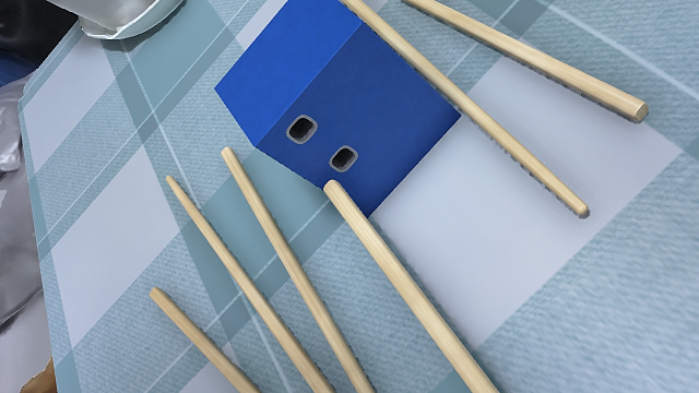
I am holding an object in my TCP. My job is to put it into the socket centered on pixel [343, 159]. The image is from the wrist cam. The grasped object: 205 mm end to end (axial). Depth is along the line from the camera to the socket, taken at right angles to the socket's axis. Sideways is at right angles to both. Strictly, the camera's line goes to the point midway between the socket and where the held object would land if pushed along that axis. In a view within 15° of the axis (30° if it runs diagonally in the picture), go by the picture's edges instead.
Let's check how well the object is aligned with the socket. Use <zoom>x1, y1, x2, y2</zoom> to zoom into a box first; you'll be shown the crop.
<zoom>250, 110, 360, 220</zoom>
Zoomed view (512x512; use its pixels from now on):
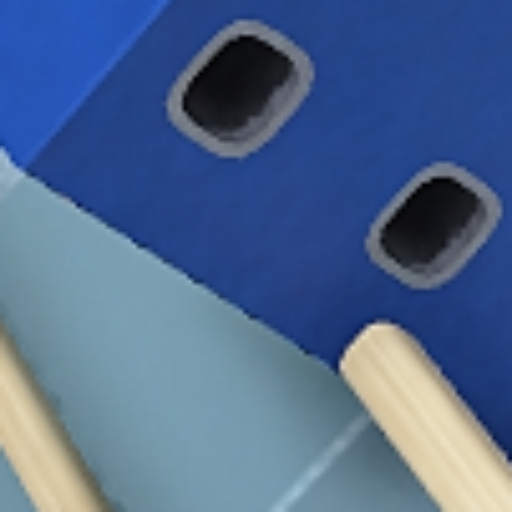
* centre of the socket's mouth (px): (434, 226)
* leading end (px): (375, 352)
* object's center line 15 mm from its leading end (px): (469, 477)
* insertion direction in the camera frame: [-0.44, -0.55, 0.71]
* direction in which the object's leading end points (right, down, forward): [-0.44, -0.57, 0.70]
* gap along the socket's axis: 2.7 mm
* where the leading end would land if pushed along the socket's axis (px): (358, 331)
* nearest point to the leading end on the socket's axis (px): (451, 247)
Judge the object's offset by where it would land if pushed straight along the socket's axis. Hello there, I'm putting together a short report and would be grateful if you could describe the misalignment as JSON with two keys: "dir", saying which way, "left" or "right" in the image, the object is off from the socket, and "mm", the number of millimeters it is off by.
{"dir": "left", "mm": 8.7}
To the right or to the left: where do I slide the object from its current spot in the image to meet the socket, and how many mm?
To the right, 8.7 mm
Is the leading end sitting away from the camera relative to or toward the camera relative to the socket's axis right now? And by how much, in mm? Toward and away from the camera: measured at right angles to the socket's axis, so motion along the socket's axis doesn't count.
away, 3.3 mm
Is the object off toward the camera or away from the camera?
away from the camera
